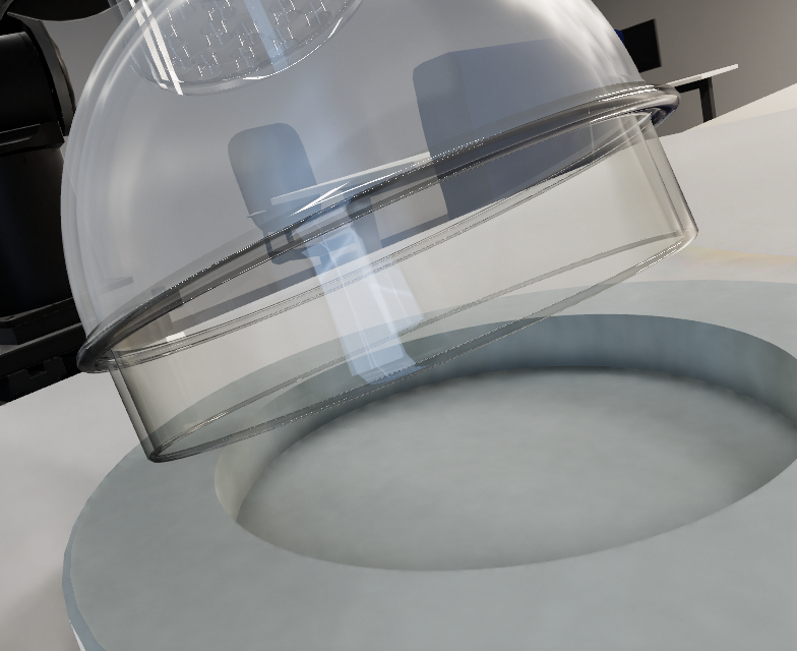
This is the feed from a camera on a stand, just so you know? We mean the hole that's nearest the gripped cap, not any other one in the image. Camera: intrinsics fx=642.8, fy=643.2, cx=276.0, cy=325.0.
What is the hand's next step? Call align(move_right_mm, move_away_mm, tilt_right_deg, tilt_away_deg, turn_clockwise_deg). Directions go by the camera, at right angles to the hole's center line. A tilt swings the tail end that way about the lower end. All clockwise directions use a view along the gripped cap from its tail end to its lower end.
align(8.6, 5.8, 10, -12, 0)
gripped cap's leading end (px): (401,349)
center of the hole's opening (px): (472,401)
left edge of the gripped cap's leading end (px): (171,443)
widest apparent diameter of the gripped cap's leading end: 595 px
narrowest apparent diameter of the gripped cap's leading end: 43 px
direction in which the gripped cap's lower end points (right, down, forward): [0.39, 0.92, -0.04]
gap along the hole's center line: 13 mm
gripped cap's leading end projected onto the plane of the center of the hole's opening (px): (420,426)
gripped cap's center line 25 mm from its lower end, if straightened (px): (361,184)
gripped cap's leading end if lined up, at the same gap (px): (455,326)
